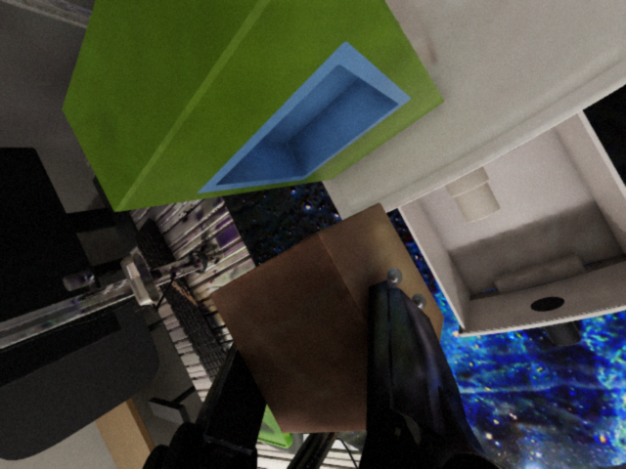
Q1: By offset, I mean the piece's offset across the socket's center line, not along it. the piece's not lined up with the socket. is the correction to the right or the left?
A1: to the right

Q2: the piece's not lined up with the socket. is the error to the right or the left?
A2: to the left

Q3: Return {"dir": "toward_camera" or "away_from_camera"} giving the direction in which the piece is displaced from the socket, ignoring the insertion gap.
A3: {"dir": "away_from_camera"}

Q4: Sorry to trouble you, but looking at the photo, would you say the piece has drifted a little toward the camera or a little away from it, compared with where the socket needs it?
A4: away

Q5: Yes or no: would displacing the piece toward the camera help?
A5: Yes
